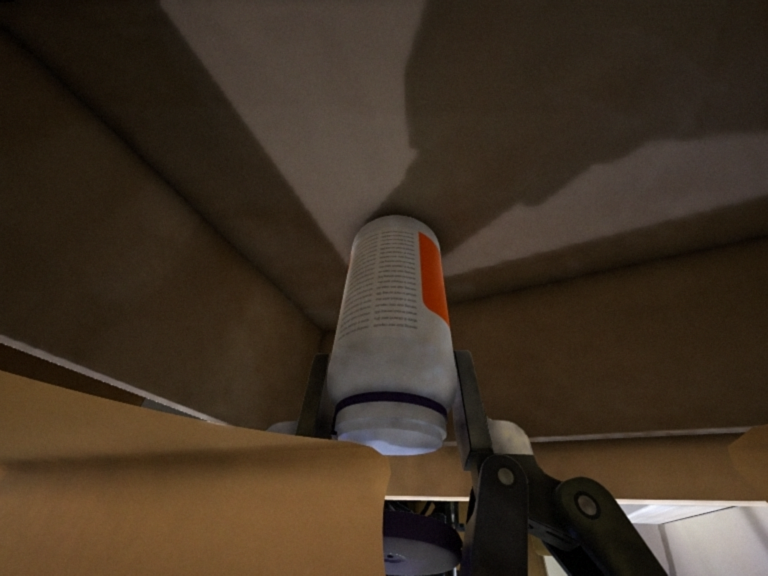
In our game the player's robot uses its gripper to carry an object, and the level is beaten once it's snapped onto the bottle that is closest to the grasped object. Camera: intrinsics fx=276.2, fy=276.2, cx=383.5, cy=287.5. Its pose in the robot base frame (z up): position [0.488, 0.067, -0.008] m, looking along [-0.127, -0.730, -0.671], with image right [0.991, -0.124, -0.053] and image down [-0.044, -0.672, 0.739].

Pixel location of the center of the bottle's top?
(389, 444)

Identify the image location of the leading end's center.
(389, 535)

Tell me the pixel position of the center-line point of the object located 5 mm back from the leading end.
(388, 559)

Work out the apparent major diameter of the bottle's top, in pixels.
105 px

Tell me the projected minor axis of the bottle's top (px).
27 px

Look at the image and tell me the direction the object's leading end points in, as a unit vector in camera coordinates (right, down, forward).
[0.06, -0.56, 0.82]

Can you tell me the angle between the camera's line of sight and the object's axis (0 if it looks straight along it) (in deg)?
76°

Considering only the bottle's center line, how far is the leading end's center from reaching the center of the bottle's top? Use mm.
23 mm

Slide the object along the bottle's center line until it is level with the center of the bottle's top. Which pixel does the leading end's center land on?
(392, 446)

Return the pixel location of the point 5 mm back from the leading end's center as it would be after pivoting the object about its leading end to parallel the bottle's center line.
(388, 559)

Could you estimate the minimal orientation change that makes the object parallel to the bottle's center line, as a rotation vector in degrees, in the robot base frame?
[13, -1, 0]

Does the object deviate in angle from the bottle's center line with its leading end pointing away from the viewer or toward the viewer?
Away

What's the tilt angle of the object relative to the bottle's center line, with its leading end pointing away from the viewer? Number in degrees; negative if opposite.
13

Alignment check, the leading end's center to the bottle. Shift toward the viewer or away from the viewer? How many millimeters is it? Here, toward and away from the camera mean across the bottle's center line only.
Toward, 3 mm

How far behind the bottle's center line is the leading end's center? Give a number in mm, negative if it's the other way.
3

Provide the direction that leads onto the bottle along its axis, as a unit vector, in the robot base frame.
[0.00, 0.00, -1.00]

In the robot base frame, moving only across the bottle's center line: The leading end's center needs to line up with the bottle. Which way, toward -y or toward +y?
+y
